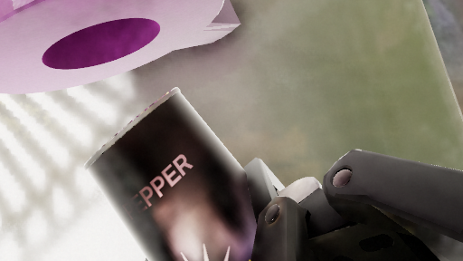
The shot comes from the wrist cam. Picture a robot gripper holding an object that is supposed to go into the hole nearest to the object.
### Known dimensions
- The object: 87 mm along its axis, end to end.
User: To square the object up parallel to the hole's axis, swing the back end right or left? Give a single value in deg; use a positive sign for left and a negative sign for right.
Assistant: 20
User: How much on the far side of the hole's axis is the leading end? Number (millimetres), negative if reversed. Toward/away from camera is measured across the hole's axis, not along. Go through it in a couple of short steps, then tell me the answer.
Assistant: Leading end at [132, 125], hole at [104, 45]
Gap along the axis ≈ 28.4 mm
Pushed straight in, it lands at [111, 53]
Its miss has a component of 9.3 px away from the camera
Scale that way ≈ 0.83 px/mm
Offset = 9.3 / 0.83 = 11.2 mm
So: 11.2
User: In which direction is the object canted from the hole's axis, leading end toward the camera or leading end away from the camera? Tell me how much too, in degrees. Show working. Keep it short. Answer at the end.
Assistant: If it were straight, the object would be seen about 84° from end-on
It's seen about 86° from end-on
Its back end leans 86 - 84 = 2° away from the camera, so its leading end points toward the camera
So: 2 degrees toward
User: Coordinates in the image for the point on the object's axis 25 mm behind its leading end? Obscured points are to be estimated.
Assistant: [177, 184]
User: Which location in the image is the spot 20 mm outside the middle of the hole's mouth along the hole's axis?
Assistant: [119, 98]
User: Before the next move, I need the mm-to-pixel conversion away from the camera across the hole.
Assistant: 0.9
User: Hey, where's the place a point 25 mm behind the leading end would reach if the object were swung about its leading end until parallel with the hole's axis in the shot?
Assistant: [155, 199]
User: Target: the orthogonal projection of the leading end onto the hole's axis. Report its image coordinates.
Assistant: [126, 123]
